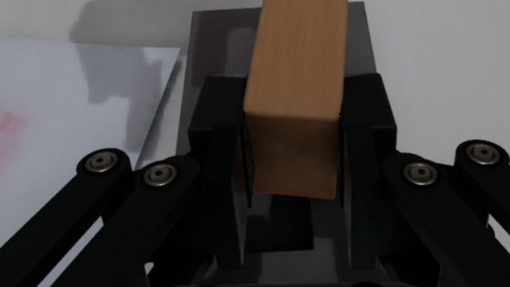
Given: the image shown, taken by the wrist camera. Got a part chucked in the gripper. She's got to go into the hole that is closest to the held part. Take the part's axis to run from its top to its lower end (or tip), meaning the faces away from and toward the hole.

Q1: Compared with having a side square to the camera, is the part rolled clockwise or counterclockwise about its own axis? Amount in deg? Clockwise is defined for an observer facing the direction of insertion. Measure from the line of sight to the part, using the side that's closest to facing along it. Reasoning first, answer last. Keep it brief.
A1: Across its lower end, its midline runs from (267, 105) to (340, 110)
Square to the camera, that would run from (267, 108) to (340, 107)
So it's rolled about 6° clockwise
=> clockwise, 6°
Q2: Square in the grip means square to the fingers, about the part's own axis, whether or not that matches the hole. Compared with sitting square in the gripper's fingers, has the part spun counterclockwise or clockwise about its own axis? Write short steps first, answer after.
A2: Across its lower end, its midline runs from (267, 105) to (340, 110)
Square in the fingers, that would run from (267, 108) to (340, 107)
So it's rolled about 6° clockwise
=> clockwise
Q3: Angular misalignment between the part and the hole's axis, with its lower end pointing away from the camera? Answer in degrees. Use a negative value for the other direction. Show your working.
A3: If it were straight, the part would be seen about 37° from end-on
It's seen about 35° from end-on
Its top leans 37 - 35 = 2° towards the camera, so its lower end points away from the camera
=> 2
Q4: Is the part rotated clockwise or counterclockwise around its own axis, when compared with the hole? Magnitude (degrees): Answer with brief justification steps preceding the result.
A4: Across its lower end, its midline runs from (267, 105) to (340, 110)
Matched to the hole, that would run from (267, 109) to (340, 106)
So it's rolled about 8° clockwise
=> clockwise, 8°
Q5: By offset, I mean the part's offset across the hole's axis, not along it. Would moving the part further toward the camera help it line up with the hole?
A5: Yes
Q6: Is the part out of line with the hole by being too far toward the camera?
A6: No
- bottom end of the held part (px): (303, 107)
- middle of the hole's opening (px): (262, 153)
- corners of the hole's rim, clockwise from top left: (222, 77), (303, 73), (314, 249), (211, 254)
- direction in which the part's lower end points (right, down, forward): [0.04, 0.64, 0.77]
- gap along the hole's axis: 13.3 mm
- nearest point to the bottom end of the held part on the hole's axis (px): (258, 121)
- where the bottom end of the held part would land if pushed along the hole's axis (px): (305, 140)
